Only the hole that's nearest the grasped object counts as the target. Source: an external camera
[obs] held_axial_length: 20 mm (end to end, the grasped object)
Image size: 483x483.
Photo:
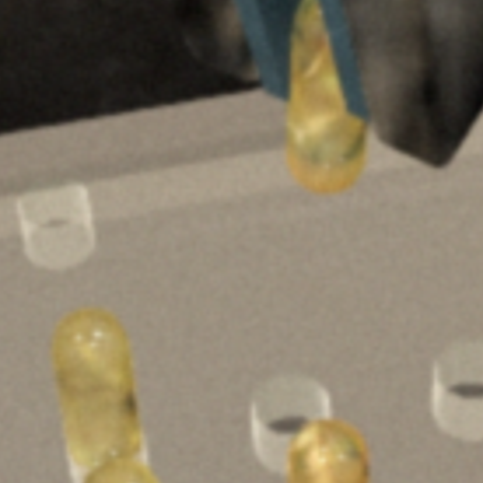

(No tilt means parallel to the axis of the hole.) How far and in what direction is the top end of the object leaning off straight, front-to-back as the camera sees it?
3.0° toward the camera

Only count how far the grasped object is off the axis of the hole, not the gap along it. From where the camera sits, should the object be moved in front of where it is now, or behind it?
in front

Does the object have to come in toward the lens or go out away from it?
in

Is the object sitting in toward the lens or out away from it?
out

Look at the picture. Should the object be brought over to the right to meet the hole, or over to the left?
left

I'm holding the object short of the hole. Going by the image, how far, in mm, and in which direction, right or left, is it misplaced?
3.6 mm, right

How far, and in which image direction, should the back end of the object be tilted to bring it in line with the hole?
3.5° to the left
